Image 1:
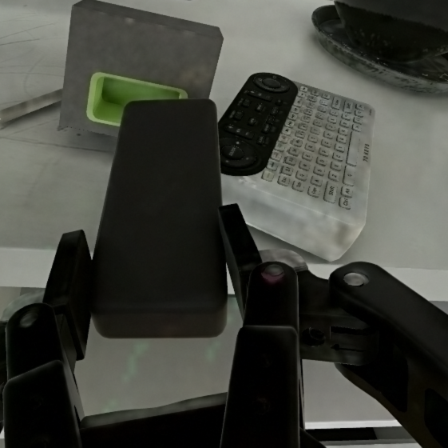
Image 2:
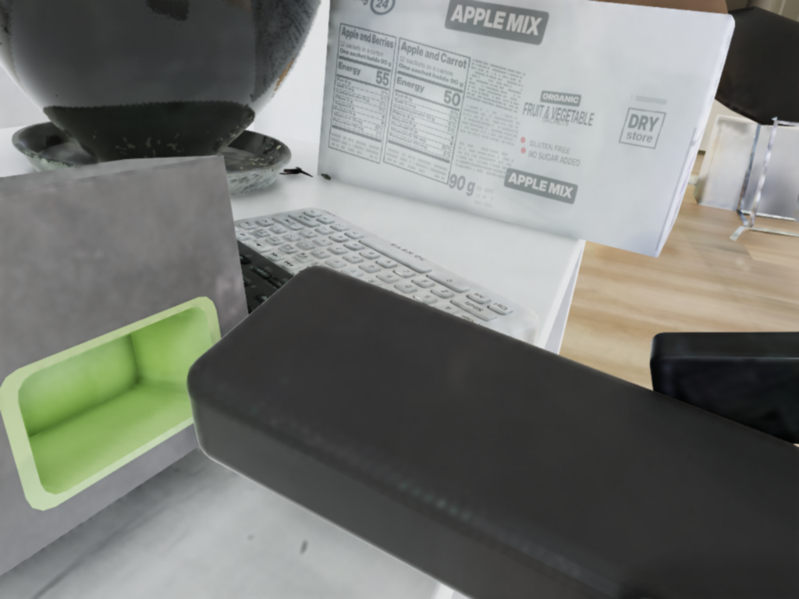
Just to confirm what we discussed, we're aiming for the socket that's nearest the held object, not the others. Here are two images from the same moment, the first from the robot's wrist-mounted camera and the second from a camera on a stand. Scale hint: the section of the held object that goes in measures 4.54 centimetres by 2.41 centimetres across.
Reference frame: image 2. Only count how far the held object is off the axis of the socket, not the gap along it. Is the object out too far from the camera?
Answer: Yes

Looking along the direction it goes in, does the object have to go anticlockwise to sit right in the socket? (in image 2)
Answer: No

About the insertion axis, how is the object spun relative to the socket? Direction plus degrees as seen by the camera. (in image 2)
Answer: CCW 15°

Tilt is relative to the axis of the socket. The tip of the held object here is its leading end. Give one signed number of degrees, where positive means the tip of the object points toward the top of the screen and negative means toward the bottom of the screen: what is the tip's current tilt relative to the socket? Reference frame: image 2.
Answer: 13

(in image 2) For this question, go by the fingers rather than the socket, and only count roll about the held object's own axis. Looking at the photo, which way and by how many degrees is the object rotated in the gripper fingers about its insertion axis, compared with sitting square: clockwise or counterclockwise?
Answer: clockwise, 3°

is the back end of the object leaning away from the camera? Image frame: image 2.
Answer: yes

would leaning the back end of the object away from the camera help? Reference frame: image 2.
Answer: no

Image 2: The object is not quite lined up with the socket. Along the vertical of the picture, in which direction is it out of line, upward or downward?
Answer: Upward

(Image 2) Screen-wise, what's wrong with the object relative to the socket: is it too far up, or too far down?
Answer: It's too far up on the screen.

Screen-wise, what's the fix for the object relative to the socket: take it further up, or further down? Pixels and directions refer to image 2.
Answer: Take it further down on the screen.
